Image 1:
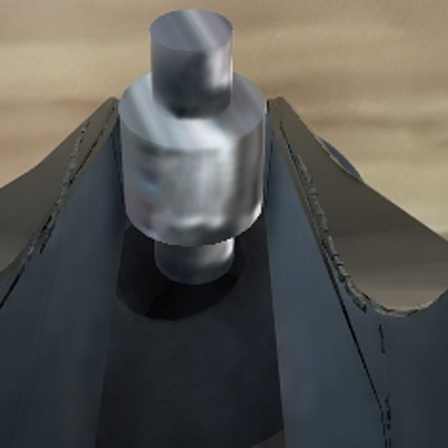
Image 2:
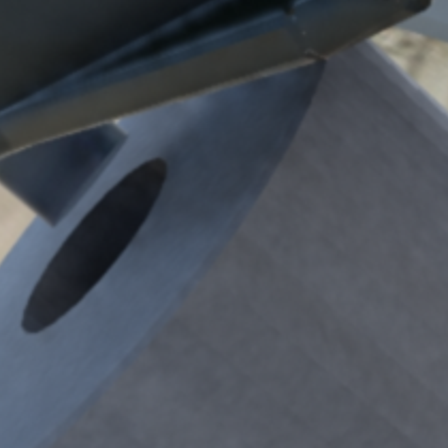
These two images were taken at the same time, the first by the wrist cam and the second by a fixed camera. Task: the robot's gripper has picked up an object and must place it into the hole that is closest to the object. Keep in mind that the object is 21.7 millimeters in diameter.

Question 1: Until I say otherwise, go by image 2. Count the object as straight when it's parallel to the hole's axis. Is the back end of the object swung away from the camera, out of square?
Yes

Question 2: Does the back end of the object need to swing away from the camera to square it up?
No

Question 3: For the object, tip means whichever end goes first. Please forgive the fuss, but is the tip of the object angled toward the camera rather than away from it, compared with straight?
Yes

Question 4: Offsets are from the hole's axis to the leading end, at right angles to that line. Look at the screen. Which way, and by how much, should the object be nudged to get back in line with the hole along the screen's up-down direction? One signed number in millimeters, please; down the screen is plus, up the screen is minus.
+5.1 mm

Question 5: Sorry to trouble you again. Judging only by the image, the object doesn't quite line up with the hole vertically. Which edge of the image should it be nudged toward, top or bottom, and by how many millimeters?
Bottom, 5.1 mm
